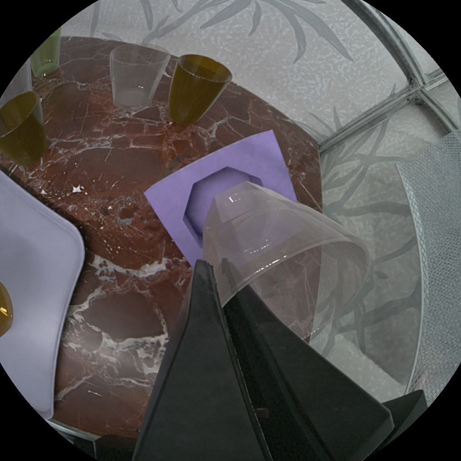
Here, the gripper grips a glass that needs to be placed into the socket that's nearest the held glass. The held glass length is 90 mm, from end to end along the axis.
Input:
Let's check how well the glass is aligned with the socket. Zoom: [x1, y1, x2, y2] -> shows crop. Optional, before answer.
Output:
[140, 140, 370, 370]
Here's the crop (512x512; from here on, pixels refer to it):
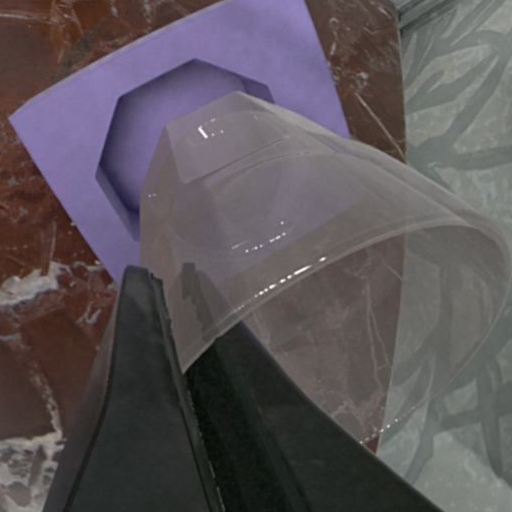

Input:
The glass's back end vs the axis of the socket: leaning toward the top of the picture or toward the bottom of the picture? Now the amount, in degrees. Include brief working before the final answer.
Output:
Leading end at (231, 178)
50 mm back along its center line: (285, 266)
If it were straight, that would be at (295, 240)
The difference has a component of 27.0 px toward the bottom of the picture
At about 3.39 px/mm, that's 27.0 / 3.39 = 8.0 mm
Its back end leans asin(8.0 / 50) = 9° that way, so its leading end points toward the top of the picture
=> 9 degrees down

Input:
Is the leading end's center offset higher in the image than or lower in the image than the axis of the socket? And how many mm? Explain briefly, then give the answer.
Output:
Leading end at (231, 178), socket at (199, 163)
Gap along the axis ≈ 5.3 mm
Pushed straight in, it lands at (227, 174)
Its miss has a component of 12.7 px toward the bottom of the picture
Scale that way ≈ 2.6 px/mm
Offset = 12.7 / 2.6 = 4.9 mm
=> 4.9 mm lower

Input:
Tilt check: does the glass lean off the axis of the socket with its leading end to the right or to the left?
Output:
Right

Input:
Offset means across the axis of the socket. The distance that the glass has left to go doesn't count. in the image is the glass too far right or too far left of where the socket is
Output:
too far right

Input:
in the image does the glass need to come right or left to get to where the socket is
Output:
left

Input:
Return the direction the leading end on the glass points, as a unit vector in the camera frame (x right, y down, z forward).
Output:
[-0.23, -0.51, 0.83]

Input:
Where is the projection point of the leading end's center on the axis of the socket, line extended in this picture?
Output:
(203, 167)
